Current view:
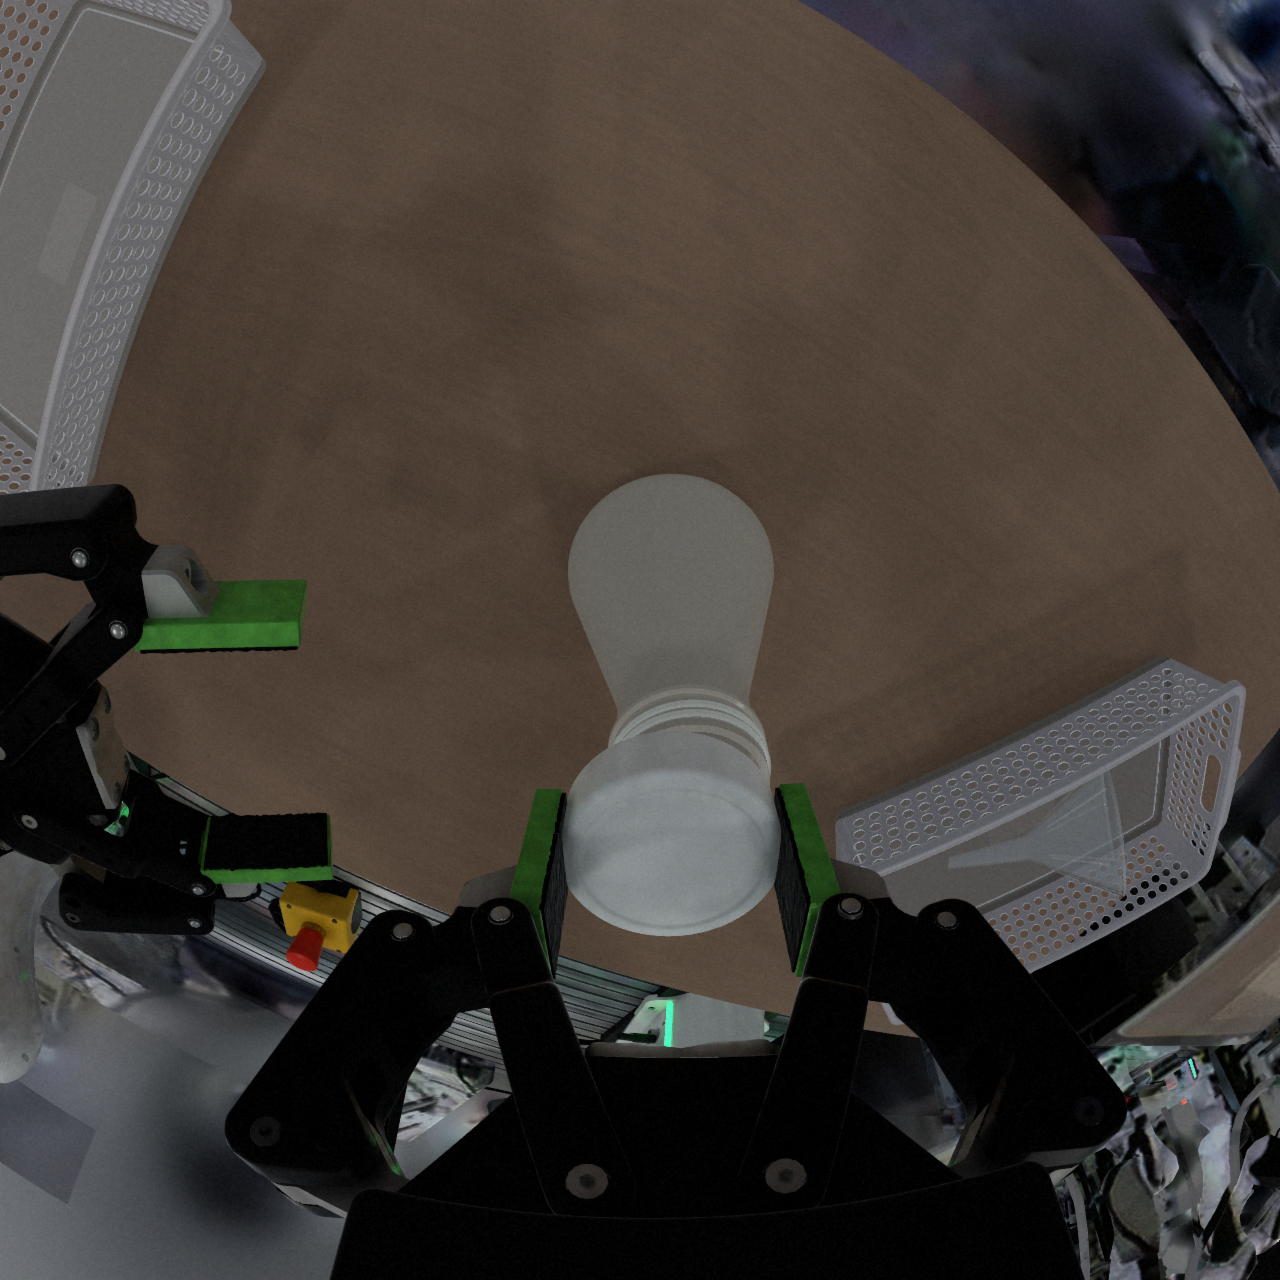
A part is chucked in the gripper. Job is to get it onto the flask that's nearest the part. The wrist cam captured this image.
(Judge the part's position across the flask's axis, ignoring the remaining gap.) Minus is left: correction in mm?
6.2 mm

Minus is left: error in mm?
-6.2 mm

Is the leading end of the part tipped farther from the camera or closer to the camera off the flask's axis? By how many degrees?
farther, 6°

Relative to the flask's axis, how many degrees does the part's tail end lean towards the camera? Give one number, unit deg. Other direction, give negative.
6

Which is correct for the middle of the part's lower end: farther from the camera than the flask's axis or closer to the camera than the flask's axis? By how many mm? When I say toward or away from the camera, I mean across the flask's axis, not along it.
closer, 3.6 mm

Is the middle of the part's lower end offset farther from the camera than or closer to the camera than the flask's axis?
closer
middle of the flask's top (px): x=691, y=789
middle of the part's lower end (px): x=670, y=818
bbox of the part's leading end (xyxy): [565, 729, 773, 891]
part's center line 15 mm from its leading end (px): x=671, y=855
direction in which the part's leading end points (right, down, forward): [0.01, -0.38, 0.92]
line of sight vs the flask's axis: 42°
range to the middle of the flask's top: 18.4 cm
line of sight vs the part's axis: 38°
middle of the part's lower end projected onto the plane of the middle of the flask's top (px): x=668, y=781
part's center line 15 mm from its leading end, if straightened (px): x=671, y=860
